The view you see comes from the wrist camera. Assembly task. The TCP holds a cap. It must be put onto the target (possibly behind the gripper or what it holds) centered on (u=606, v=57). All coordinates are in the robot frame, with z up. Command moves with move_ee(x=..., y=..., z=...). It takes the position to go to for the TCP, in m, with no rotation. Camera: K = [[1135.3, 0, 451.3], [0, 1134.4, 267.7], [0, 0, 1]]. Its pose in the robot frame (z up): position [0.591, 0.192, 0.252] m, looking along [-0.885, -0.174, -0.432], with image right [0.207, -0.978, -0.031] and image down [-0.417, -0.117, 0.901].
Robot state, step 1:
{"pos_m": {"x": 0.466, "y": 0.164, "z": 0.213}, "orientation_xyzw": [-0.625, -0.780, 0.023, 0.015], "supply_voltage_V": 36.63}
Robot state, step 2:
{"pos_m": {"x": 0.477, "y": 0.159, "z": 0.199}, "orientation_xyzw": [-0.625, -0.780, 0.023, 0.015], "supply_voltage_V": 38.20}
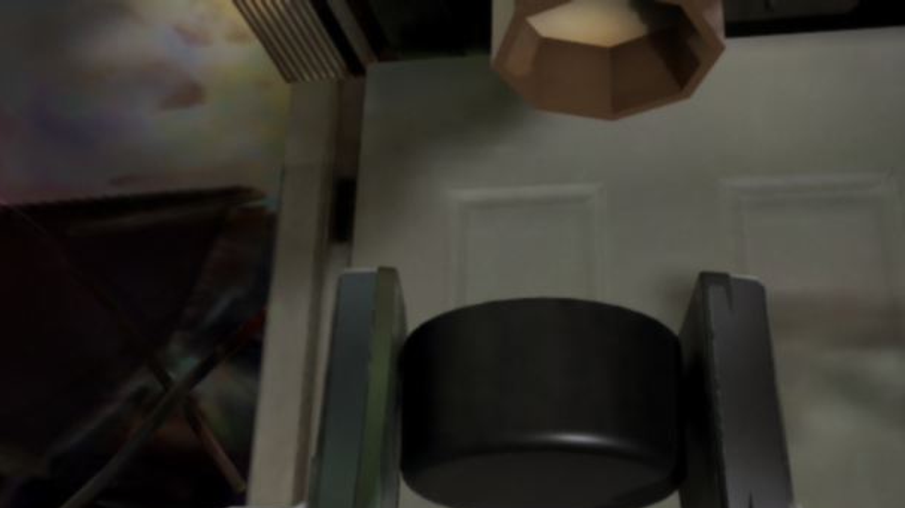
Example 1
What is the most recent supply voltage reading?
38.20 V
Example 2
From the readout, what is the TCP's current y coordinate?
0.159
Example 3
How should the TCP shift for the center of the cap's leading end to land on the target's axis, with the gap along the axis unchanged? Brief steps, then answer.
Now at {"x": 0.477, "y": 0.159, "z": 0.199}
Move by {"x": 0.017, "y": -0.003, "z": 0.000}
x: 0.477 + 0.017 = 0.494
y: 0.159 - 0.003 = 0.156
z: 0.199 + 0.000 = 0.199
So: move_ee(x=0.494, y=0.156, z=0.199)
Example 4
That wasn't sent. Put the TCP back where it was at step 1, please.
move_ee(x=0.466, y=0.164, z=0.213)
